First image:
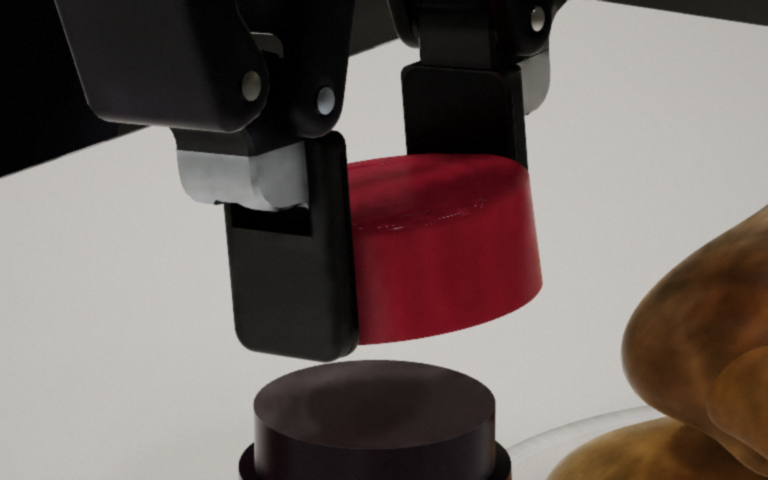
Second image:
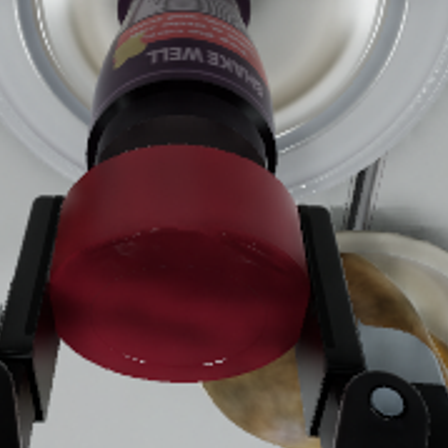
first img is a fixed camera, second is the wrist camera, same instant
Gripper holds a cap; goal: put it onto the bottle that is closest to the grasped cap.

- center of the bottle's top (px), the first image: (374, 402)
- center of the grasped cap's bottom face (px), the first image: (398, 302)
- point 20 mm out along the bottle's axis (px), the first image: (373, 293)
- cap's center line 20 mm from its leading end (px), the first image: (382, 189)
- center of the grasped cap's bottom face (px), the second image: (178, 230)
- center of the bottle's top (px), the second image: (180, 191)
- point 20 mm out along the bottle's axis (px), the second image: (179, 251)
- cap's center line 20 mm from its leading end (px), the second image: (178, 315)
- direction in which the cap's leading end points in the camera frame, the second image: [0.03, -0.63, 0.78]
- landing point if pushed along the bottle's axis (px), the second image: (179, 173)
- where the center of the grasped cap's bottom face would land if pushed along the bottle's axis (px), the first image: (399, 408)
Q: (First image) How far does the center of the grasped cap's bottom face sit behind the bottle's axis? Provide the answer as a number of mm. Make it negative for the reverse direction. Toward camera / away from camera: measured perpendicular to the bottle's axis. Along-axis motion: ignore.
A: -3
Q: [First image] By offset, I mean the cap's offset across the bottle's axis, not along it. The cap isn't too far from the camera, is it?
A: No, it isn't.
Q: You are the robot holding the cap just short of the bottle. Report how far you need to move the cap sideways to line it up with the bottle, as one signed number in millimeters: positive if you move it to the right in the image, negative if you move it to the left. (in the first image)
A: -4 mm
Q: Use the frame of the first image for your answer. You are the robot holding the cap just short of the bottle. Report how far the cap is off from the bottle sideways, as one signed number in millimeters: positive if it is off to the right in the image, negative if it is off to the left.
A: +4 mm
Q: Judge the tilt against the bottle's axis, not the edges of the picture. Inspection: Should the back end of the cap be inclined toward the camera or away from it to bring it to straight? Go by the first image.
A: The back end should be inclined 5° toward the camera.
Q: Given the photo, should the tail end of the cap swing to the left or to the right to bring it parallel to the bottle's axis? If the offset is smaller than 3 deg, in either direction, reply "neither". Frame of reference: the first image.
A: right
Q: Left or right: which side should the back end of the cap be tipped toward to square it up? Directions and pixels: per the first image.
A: Right
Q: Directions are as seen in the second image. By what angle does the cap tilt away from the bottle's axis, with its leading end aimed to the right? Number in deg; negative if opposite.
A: -1
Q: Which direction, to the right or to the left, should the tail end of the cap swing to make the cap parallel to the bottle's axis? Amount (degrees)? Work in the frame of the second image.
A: left, 1 deg
